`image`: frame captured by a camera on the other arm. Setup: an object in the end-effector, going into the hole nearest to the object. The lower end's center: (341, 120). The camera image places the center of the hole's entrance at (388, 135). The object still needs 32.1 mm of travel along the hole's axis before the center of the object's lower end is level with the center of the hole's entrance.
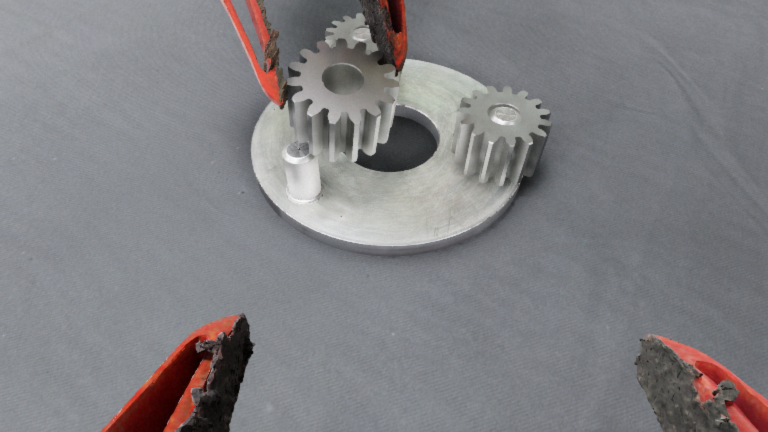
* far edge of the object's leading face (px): (342, 82)
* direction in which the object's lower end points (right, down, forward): [-0.10, 0.46, 0.88]
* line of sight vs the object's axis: 38 deg
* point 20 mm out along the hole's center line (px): (389, 103)
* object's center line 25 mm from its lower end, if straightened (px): (337, 69)
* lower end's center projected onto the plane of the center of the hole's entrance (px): (344, 174)
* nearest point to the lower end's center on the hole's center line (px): (390, 82)
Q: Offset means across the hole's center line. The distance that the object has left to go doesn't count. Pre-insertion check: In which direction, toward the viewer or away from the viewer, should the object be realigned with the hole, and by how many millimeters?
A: Away from the viewer, 27 mm
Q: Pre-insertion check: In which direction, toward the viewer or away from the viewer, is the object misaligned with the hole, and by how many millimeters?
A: Toward the viewer, 27 mm
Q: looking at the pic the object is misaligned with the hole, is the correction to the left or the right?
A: to the right
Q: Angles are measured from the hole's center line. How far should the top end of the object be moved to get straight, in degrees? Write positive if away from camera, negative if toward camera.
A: +12°
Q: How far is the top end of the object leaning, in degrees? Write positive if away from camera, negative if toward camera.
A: -12°
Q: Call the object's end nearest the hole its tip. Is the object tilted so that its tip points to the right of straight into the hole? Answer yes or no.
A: no
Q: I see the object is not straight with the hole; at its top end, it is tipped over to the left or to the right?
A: It is tipped to the right.
